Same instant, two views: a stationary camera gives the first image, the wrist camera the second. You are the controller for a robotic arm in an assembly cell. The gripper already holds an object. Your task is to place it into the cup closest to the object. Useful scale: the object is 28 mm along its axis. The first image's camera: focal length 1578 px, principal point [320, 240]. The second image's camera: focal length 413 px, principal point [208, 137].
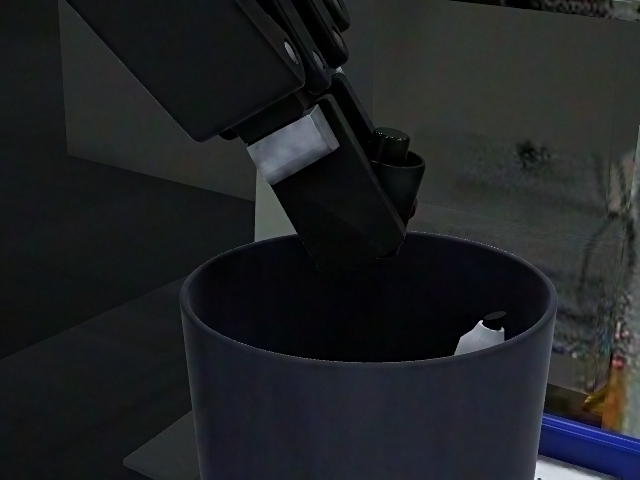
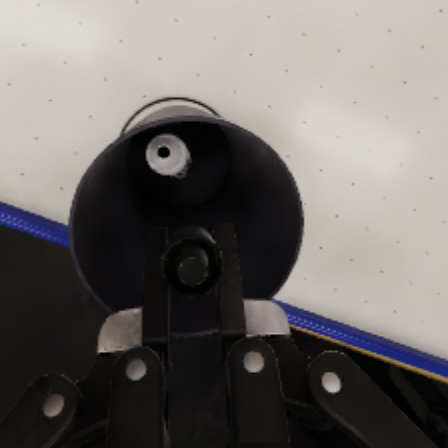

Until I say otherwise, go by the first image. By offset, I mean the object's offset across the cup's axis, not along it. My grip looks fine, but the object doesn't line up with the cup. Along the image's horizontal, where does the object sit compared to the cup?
To the left of it.
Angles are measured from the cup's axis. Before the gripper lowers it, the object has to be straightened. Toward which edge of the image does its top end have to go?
Left
